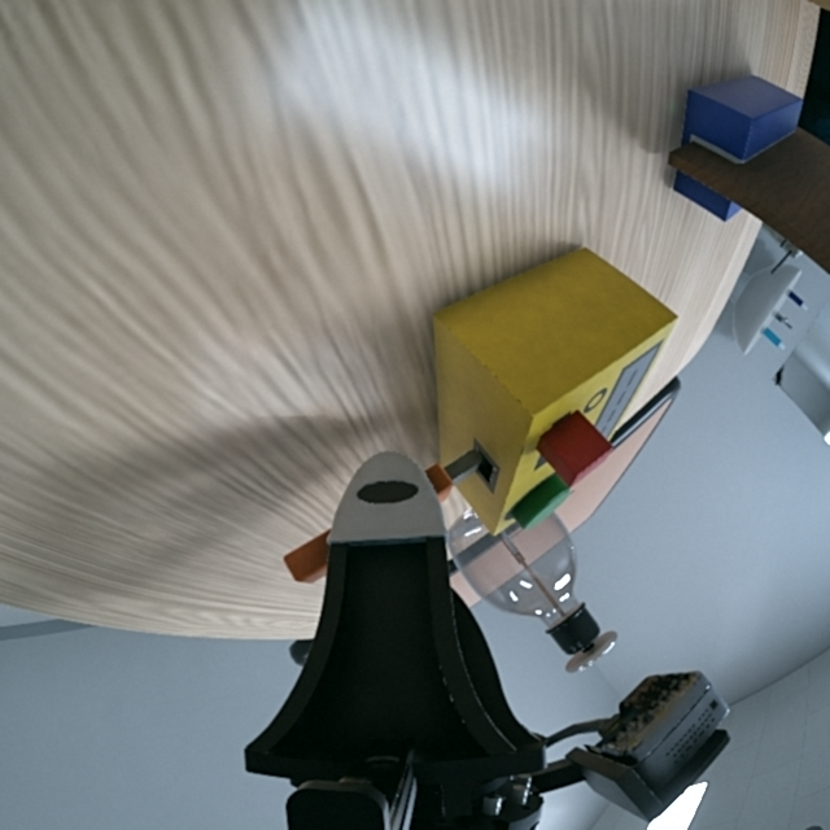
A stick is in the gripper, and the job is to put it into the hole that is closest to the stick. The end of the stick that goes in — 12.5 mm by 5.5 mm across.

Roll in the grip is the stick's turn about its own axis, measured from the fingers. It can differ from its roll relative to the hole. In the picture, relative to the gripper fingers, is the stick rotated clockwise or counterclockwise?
It's rotated clockwise.
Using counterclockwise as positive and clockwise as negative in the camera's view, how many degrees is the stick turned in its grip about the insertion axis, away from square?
-10°
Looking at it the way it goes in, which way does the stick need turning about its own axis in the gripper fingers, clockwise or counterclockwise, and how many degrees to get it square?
10° counterclockwise
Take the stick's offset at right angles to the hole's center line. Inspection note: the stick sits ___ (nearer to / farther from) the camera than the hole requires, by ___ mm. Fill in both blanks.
Nearer to, 8.2 mm
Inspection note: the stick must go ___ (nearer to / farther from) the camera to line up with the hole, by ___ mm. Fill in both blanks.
Farther from, 8.2 mm
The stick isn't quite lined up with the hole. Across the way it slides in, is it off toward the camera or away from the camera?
toward
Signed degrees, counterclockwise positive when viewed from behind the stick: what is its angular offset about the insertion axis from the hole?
-11
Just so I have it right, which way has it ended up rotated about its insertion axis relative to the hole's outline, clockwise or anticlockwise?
Clockwise
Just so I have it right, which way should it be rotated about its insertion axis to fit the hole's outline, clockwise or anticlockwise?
Anticlockwise
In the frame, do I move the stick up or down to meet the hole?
down
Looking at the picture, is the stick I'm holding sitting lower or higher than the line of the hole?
higher
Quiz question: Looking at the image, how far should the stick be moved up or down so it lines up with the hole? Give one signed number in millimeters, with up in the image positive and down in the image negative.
-4.2 mm
